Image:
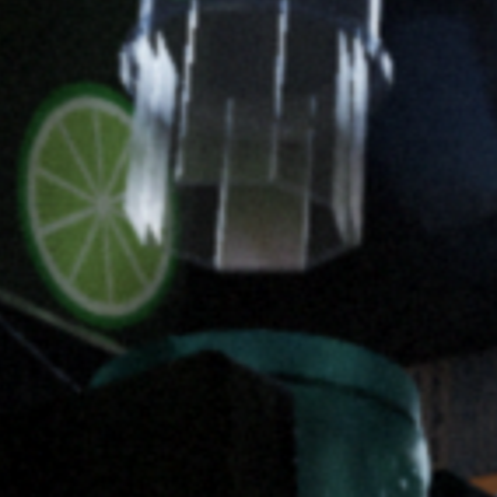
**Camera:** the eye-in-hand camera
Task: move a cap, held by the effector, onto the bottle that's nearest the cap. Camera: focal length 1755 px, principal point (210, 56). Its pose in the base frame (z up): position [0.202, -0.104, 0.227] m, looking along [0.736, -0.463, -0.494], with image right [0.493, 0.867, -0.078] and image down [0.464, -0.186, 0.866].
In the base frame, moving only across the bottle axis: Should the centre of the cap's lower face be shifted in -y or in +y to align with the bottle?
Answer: -y
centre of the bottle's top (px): (243, 226)

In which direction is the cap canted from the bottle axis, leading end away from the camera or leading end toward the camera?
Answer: away

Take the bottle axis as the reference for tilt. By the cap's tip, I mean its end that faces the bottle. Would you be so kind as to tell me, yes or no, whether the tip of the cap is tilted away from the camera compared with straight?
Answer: Yes

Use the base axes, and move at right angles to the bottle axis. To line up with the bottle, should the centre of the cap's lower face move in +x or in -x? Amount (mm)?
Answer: 7.7 mm +x
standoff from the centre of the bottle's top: 18.5 mm
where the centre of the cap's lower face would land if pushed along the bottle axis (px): (268, 178)

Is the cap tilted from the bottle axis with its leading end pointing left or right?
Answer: left

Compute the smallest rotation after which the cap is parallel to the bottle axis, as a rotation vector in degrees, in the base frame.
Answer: [4, 1, 0]
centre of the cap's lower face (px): (253, 397)
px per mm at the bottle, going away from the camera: 4.8

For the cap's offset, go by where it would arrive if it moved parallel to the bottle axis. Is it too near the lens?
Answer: Yes
